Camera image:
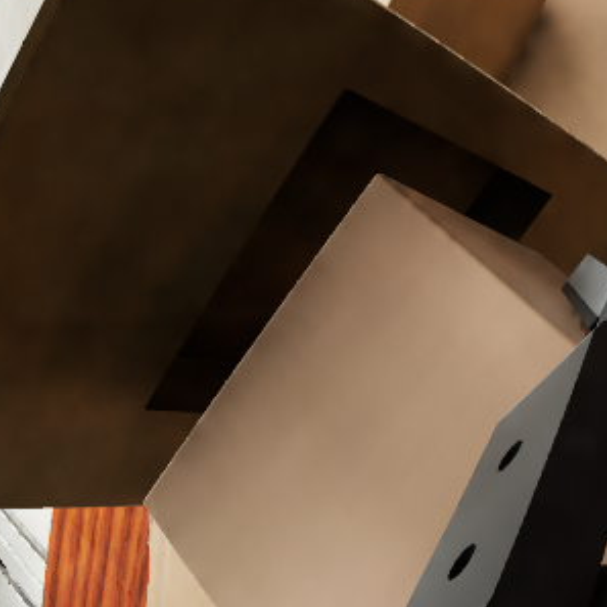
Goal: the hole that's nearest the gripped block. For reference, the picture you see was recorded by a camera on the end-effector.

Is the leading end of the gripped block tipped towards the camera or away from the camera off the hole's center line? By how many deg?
Towards, 6°

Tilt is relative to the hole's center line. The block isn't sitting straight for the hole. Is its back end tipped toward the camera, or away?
Away

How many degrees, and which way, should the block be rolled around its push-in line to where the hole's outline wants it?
5° counterclockwise.

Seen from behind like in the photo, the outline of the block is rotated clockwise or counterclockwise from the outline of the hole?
clockwise

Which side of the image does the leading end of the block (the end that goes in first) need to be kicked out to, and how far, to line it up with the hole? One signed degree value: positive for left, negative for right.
-4°
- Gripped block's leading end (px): (365, 364)
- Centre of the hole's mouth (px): (368, 292)
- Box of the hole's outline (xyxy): [143, 87, 553, 417]
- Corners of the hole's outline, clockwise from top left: (344, 87), (553, 194), (384, 417), (143, 409)
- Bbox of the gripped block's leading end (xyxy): [140, 169, 538, 502]
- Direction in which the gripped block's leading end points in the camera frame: [-0.67, -0.58, 0.46]
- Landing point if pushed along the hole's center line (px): (330, 321)
